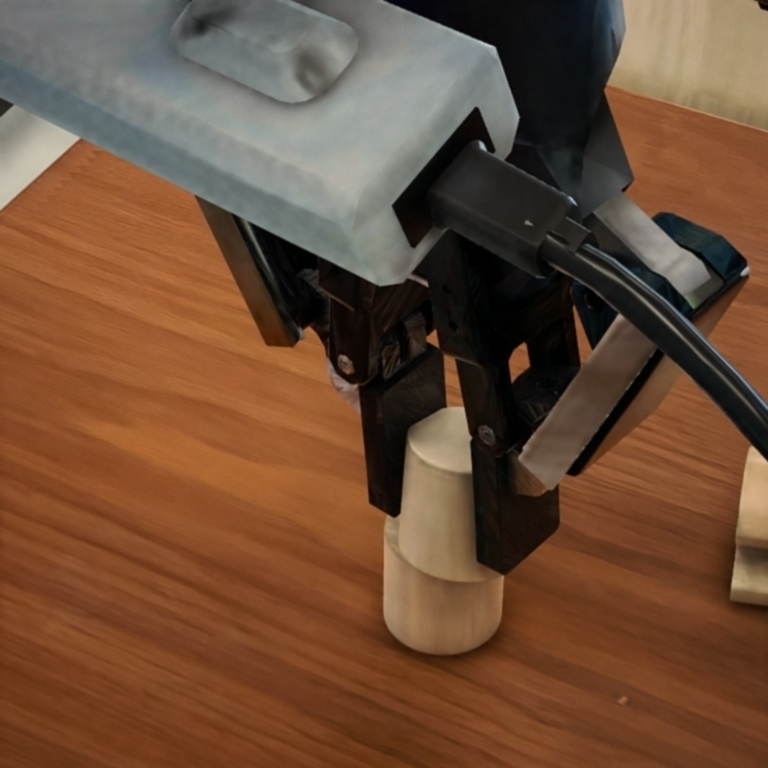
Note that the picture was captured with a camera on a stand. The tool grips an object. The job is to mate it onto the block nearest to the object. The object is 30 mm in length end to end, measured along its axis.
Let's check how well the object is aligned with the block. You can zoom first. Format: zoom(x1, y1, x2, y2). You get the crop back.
zoom(310, 400, 630, 720)
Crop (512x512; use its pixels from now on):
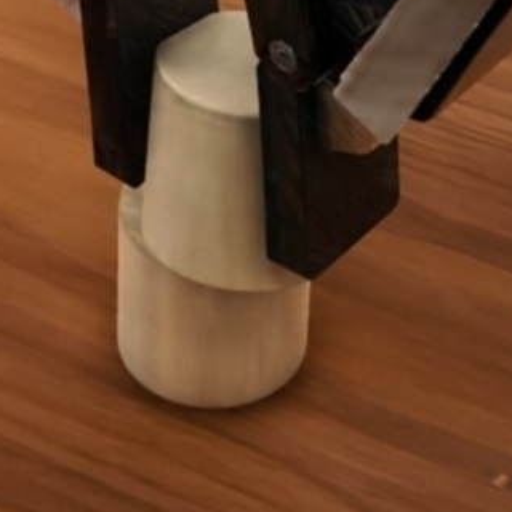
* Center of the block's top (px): x=216, y=201
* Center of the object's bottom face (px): x=240, y=236
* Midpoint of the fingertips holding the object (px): x=246, y=190
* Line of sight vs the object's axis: 55°
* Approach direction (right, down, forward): [0.01, 0.76, 0.66]
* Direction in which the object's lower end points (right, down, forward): [-0.06, 0.86, 0.51]
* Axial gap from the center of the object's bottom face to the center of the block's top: 2.9 mm
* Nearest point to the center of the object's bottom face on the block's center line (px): x=216, y=187
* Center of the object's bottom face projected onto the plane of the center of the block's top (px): x=240, y=250
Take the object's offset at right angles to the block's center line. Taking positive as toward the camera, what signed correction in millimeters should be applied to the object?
-9.9 mm
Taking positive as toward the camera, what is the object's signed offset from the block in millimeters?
+9.9 mm
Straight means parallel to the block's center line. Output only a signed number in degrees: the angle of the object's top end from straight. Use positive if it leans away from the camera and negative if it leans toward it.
10
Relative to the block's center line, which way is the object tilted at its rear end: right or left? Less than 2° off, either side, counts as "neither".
Right
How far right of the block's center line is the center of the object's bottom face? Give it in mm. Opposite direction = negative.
3.6
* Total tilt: 11°
